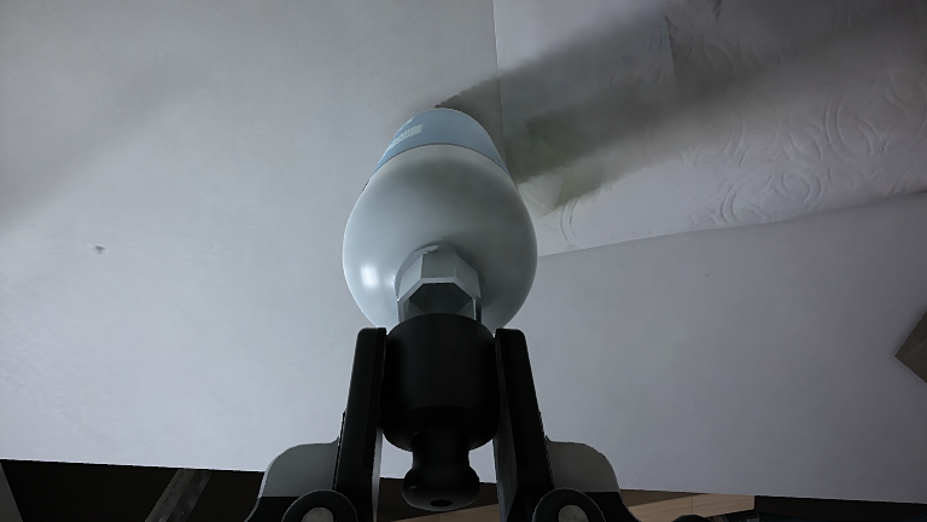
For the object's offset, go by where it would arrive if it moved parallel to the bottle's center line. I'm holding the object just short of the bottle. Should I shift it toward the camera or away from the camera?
I should shift it toward the camera.
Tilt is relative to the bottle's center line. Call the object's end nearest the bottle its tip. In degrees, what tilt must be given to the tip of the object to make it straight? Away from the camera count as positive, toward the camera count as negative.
+23.8°
